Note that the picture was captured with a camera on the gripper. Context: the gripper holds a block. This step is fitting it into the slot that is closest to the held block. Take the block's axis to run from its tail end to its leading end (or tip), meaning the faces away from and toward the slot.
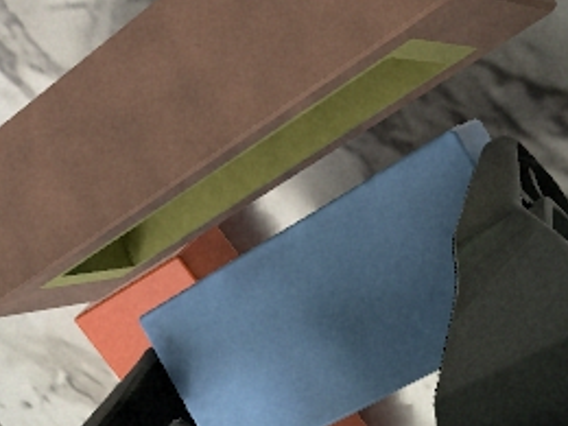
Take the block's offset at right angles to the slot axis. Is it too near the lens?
No
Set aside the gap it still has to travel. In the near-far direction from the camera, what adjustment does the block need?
Move it nearer the camera.
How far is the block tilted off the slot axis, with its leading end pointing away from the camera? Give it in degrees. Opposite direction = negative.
-9
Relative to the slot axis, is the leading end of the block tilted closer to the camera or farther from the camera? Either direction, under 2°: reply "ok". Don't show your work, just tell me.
closer
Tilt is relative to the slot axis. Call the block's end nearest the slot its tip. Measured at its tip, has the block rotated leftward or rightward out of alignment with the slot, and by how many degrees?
Leftward, 6°
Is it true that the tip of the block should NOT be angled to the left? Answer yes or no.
yes
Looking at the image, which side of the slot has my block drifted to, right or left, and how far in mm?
Right, 5 mm
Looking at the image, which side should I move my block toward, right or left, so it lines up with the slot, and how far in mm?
Left, 5 mm
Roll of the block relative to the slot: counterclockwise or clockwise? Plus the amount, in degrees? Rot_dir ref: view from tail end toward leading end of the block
clockwise, 6°
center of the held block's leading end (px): [301, 221]
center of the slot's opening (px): [243, 176]
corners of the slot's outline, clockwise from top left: [59, 277], [389, 56], [450, 63], [133, 267]
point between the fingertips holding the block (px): [341, 270]
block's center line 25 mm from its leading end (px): [384, 365]
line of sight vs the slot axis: 75°
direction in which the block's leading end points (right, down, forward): [-0.50, -0.86, 0.07]
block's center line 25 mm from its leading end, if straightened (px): [368, 373]
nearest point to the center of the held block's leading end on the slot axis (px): [256, 206]
